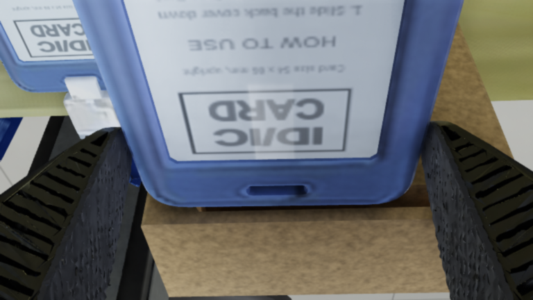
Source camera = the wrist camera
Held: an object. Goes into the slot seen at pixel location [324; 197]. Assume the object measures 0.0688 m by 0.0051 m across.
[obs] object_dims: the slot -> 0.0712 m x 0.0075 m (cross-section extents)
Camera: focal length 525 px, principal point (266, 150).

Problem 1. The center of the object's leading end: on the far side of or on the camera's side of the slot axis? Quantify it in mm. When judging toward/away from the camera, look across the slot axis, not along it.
camera's side, 3 mm
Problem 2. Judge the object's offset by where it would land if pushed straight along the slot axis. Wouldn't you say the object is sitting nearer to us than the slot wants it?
Yes
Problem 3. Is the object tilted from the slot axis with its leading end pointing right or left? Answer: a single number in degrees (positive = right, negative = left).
0
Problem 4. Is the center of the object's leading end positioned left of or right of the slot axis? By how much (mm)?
left, 13 mm
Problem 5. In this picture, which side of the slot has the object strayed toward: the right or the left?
It has strayed toward the left.
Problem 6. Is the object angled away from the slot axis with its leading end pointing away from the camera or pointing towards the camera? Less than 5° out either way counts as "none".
none
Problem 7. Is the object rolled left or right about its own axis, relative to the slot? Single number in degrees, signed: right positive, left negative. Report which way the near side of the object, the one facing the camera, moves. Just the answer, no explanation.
-1
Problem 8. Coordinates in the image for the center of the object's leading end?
(277, 199)
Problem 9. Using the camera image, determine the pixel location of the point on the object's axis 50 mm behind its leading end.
(270, 56)
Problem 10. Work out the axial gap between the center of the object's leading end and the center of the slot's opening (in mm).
3 mm
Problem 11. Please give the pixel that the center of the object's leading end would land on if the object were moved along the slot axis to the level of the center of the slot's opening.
(278, 206)
